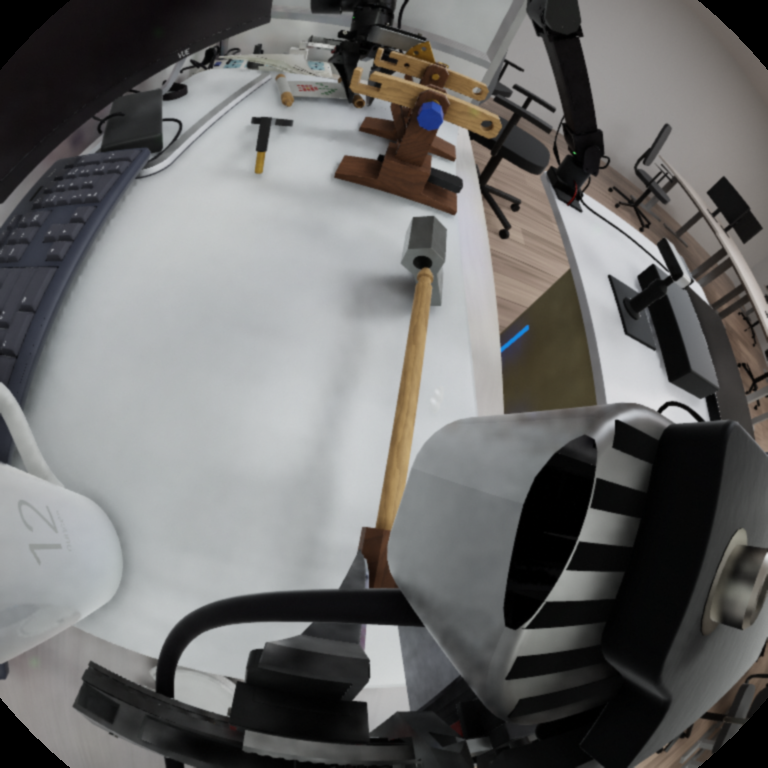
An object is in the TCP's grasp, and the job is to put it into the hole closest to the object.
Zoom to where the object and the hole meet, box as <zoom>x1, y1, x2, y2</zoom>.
<zoom>370, 220, 470, 320</zoom>
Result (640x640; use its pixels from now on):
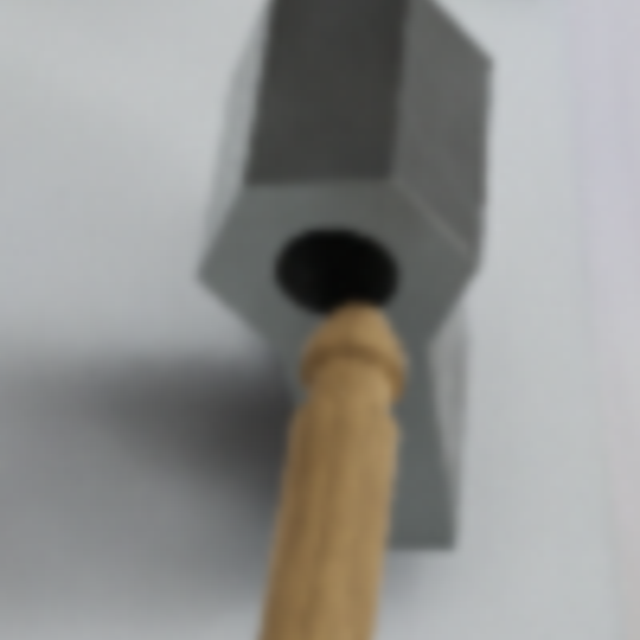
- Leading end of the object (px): [358, 324]
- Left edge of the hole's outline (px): [274, 266]
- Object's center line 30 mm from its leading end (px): [327, 554]
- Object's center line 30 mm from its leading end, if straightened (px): [332, 560]
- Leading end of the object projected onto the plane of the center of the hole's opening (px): [365, 260]

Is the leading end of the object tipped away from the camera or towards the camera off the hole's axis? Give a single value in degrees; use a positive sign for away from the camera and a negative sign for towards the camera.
1

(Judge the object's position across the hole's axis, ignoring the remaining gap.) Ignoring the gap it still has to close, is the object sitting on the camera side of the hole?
Yes

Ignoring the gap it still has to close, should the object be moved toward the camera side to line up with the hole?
No

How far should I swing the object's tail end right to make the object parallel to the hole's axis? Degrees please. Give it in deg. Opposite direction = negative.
1

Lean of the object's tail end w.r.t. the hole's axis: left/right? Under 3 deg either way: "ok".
ok
